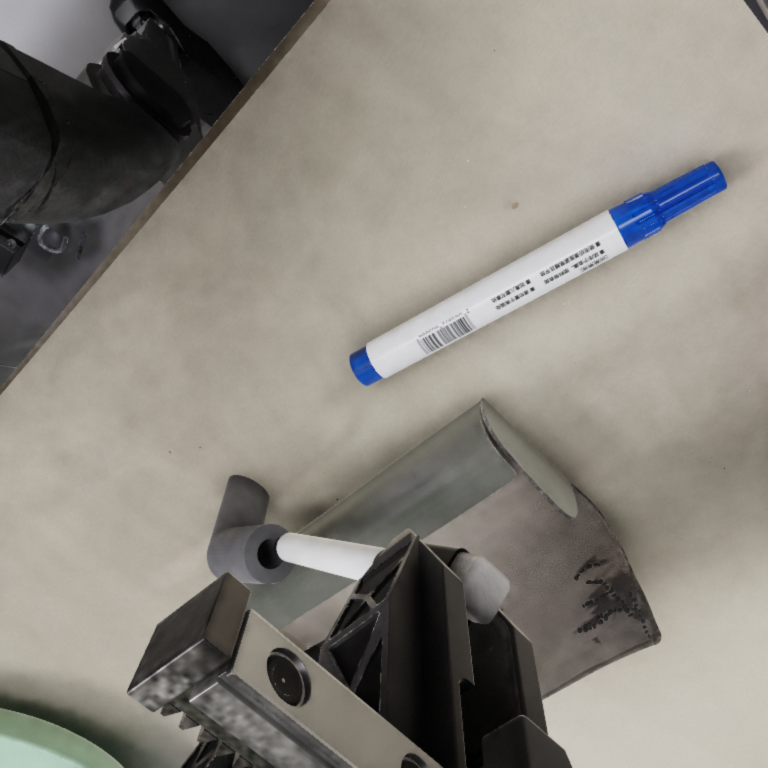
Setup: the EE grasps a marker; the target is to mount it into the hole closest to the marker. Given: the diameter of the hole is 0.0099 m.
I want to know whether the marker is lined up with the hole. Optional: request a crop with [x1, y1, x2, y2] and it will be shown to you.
[260, 490, 360, 590]
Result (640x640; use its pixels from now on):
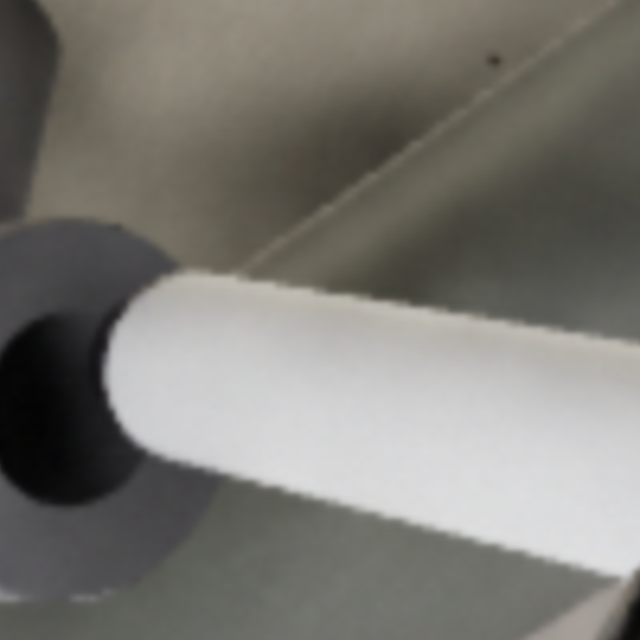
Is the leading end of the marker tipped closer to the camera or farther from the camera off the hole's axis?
farther
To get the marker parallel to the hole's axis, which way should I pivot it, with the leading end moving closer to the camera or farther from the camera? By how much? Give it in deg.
closer, 5.9 degrees
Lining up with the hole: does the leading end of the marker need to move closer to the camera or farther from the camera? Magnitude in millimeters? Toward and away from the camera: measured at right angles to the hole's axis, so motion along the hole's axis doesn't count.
closer, 3 mm
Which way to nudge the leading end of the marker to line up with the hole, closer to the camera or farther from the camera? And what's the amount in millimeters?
closer, 3 mm
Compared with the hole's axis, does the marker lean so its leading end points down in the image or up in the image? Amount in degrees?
up, 5.3 degrees
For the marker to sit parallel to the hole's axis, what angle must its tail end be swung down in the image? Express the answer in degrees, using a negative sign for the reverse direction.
-5.3
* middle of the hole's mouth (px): (70, 408)
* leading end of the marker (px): (152, 357)
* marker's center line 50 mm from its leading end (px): (578, 448)
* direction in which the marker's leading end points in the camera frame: [-0.48, 0.12, 0.87]
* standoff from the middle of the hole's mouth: 3 mm
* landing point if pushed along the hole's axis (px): (128, 358)
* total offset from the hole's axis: 4 mm
